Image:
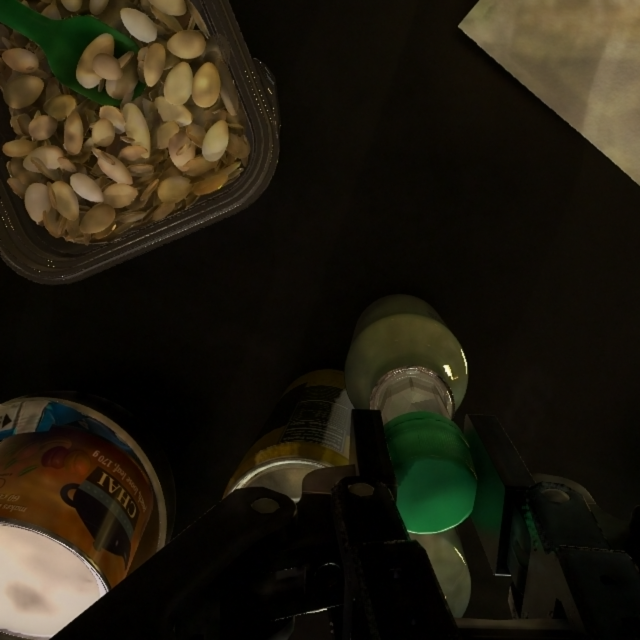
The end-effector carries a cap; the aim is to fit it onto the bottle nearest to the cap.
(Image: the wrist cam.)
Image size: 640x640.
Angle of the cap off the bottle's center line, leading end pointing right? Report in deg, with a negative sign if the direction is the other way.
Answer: -1

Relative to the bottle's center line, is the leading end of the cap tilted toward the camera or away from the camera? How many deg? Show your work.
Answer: If it were straight, the cap would be seen about 18° from end-on
It's seen about 38° from end-on
Its back end leans 38 - 18 = 20° away from the camera, so its leading end points toward the camera
Answer: Toward, 20°

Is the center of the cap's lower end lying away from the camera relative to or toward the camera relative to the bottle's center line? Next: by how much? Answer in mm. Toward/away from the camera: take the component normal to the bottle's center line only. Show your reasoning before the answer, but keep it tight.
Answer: Leading end at [418, 450], bottle at [414, 422]
Gap along the axis ≈ 18.9 mm
Pushed straight on, it lands at [414, 429]
Its miss has a component of 7.6 px away from the camera
Scale that way ≈ 3.34 px/mm
Offset = 7.6 / 3.34 = 2.3 mm
Answer: Away, 2.3 mm
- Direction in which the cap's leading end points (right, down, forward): [0.01, -0.44, 0.90]
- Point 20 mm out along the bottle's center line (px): [418, 443]
